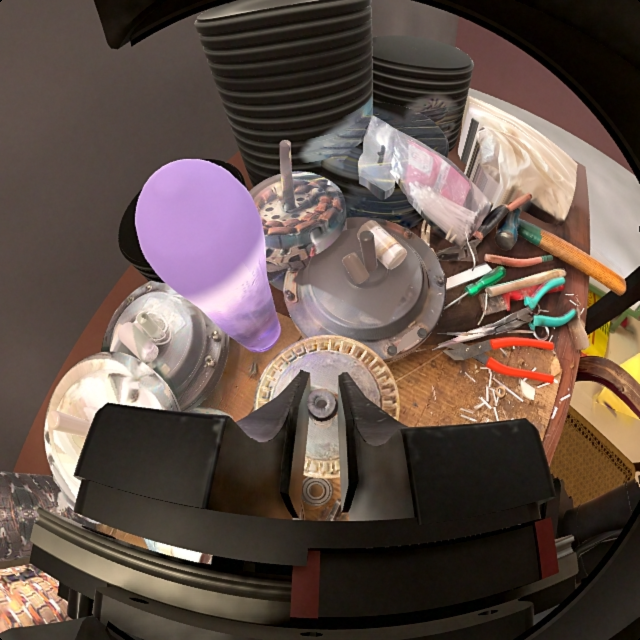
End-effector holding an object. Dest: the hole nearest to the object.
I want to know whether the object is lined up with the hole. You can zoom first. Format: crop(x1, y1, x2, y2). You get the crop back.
crop(290, 360, 400, 470)
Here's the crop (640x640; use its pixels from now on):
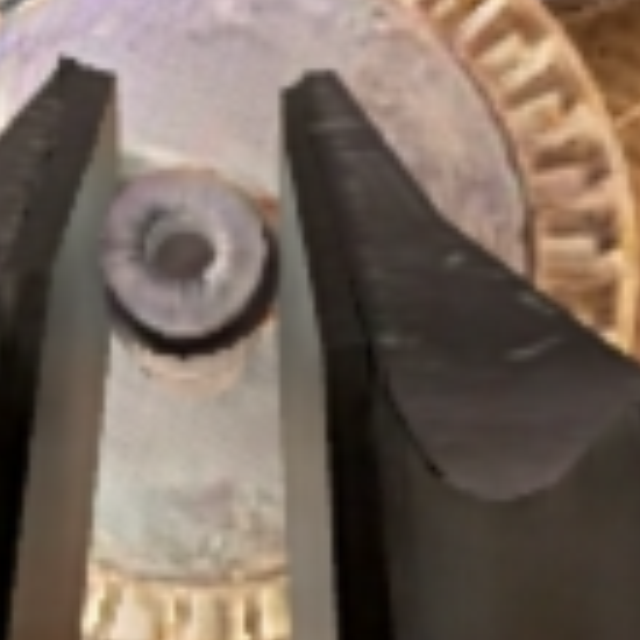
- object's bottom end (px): (194,348)
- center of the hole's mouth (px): (205,259)
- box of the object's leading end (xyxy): [142, 297, 246, 399]
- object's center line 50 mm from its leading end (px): (191,319)
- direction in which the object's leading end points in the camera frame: [0.02, 0.38, 0.93]
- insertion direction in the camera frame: [0.10, 0.39, 0.92]
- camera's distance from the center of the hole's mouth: 26.8 cm
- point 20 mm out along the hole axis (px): (193,241)

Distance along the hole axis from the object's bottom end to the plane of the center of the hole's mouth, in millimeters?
Hard to tell when looking along the axis: about 9 to 37 mm. A side view would settle it.
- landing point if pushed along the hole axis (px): (205,358)
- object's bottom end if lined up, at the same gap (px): (194,243)

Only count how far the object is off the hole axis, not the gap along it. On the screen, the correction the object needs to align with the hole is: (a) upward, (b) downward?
(a) upward

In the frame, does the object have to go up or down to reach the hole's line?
It has to go up in the frame.

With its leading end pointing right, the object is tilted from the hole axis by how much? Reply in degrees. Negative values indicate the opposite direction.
-4.6

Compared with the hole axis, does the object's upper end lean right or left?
right

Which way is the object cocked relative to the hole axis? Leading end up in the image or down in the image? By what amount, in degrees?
up, 0.8 degrees
